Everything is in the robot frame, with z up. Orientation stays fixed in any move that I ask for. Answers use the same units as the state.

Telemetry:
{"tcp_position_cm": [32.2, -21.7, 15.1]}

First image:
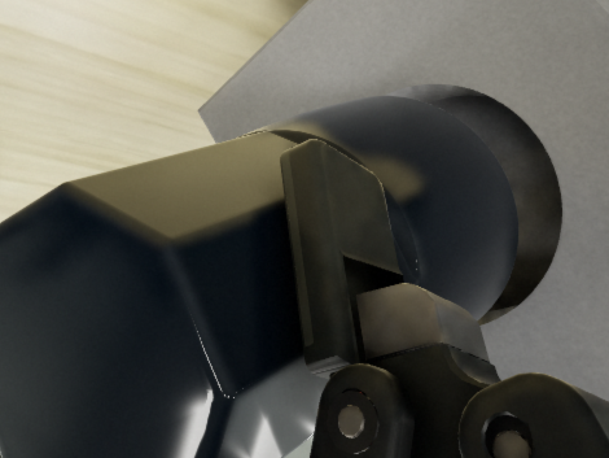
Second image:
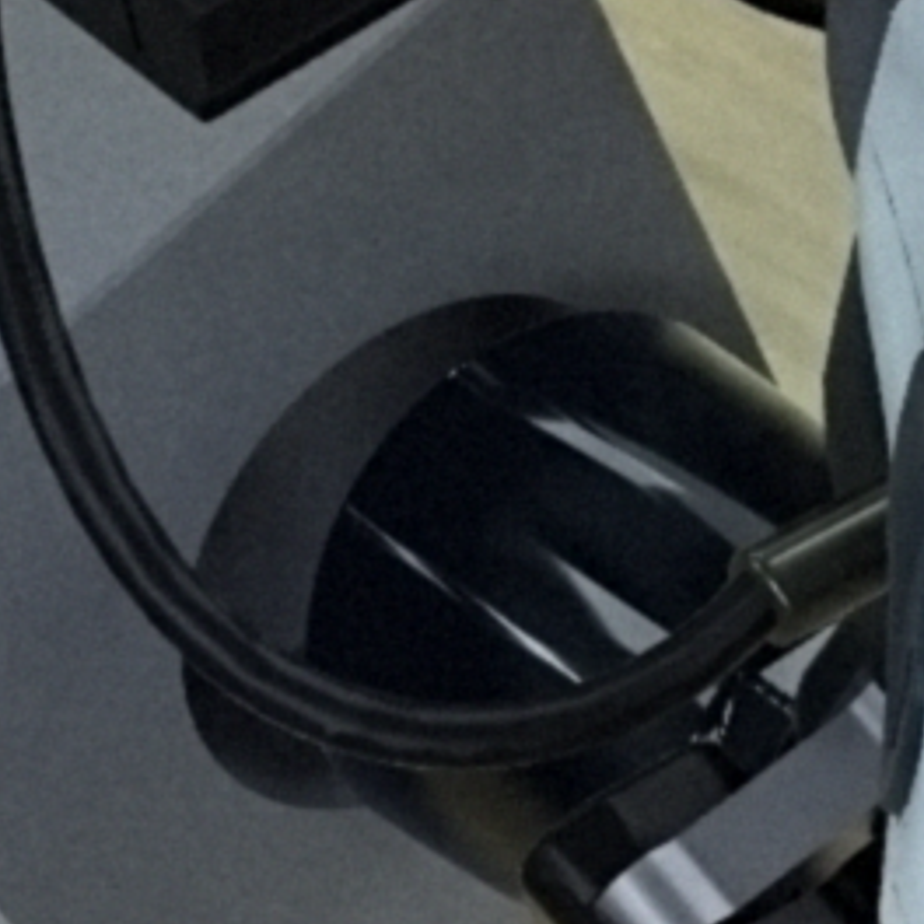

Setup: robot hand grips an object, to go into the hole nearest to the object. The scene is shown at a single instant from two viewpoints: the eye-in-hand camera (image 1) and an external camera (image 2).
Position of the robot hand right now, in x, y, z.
[32.2, -21.7, 15.1]
